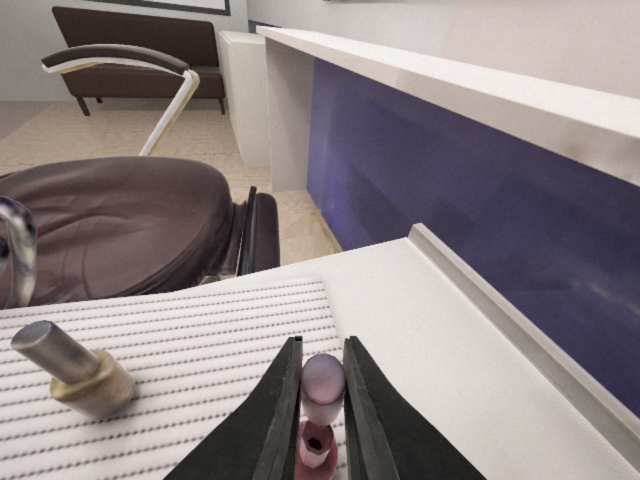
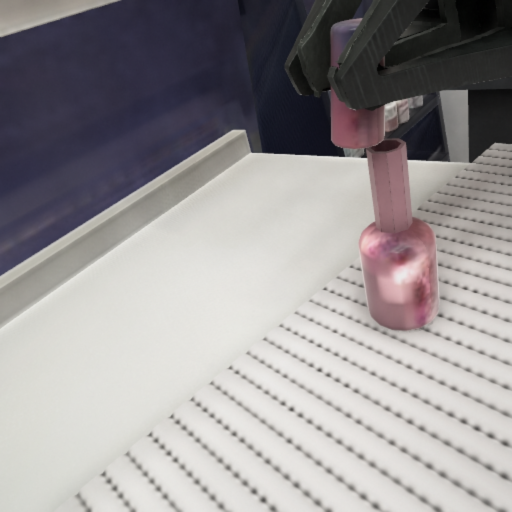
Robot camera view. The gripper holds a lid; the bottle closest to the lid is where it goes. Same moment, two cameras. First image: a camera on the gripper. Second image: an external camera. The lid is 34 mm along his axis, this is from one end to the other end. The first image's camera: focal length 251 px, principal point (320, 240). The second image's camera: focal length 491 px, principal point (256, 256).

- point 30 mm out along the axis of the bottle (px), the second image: (375, 48)
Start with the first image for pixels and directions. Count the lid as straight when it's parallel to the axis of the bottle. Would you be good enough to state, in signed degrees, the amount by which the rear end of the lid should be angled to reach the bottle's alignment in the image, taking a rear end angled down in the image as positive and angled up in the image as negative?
-6°
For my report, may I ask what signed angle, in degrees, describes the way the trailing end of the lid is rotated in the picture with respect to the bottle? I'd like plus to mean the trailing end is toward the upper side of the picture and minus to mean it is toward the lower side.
-6°
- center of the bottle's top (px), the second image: (385, 145)
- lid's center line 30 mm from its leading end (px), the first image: (323, 380)
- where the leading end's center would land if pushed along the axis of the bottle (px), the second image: (360, 156)
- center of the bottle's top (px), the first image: (318, 434)
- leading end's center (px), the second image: (357, 140)
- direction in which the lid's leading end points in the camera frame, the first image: [-0.01, 0.69, 0.73]
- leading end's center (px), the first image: (321, 401)
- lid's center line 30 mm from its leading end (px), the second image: (357, 36)
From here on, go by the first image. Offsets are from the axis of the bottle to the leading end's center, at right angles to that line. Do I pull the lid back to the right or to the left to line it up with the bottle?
left
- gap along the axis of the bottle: 0.55 cm
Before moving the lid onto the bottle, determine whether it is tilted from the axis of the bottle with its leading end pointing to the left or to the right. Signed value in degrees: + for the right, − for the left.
4
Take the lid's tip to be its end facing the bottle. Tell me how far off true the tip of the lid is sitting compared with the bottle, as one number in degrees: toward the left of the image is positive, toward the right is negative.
-4°
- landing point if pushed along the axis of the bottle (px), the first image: (320, 405)
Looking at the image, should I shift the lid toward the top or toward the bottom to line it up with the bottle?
Shift it toward the bottom of the image.
